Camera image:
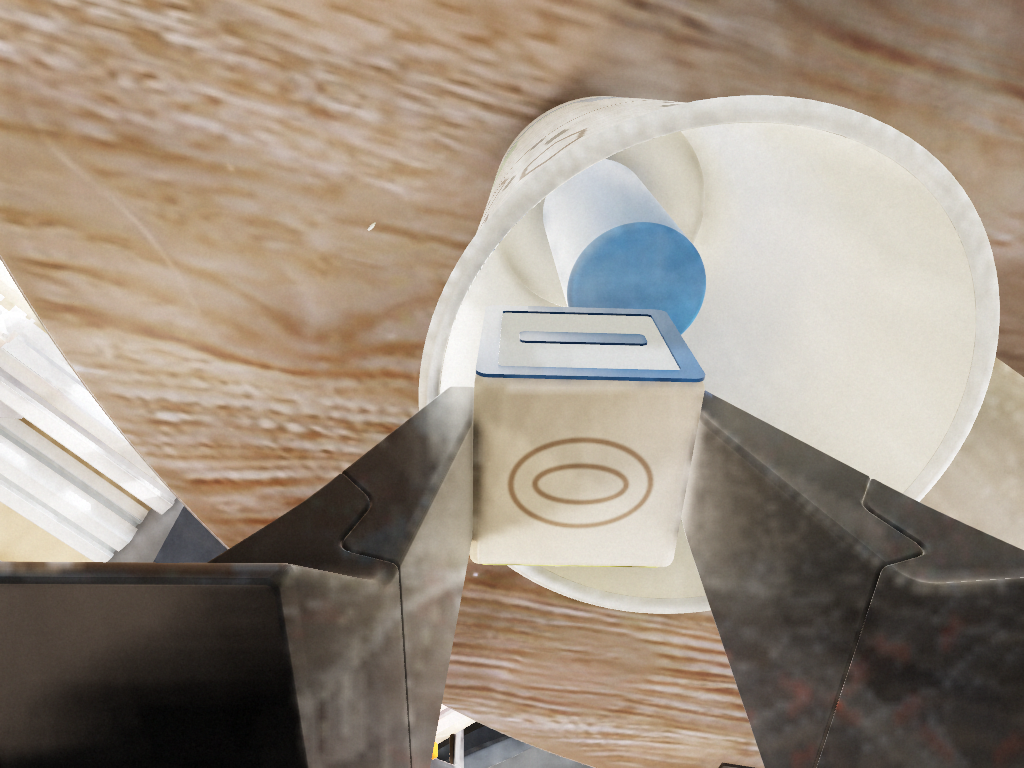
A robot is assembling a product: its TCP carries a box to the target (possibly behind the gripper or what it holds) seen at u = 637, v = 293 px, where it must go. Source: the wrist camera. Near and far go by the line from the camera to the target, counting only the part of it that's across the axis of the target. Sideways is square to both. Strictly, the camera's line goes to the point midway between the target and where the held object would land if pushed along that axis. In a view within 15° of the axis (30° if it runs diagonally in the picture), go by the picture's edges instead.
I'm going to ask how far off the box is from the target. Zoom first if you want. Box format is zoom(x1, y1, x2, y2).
zoom(230, 10, 770, 550)
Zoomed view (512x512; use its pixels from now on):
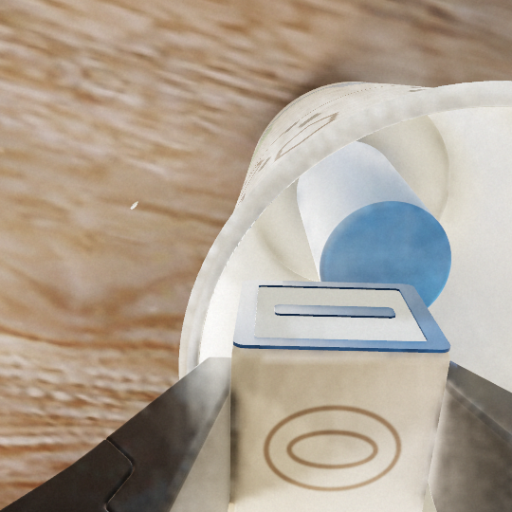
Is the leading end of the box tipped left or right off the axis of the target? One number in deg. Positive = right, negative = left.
1
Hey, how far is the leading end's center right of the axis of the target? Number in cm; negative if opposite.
-1.86
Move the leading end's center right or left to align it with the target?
right
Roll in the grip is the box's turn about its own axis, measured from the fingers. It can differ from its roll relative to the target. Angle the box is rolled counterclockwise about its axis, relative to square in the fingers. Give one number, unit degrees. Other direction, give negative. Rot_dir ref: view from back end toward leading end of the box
-1
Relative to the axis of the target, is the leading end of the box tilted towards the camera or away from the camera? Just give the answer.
away
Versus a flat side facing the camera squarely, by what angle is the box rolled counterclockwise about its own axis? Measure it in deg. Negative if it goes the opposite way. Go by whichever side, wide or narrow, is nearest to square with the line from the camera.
-14
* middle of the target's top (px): (386, 268)
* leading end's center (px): (320, 361)
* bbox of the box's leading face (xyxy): [236, 276, 412, 437]
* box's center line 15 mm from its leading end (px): (328, 403)
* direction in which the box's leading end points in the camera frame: [-0.02, -0.44, 0.90]
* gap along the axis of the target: 3.34 cm
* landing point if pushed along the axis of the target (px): (302, 287)
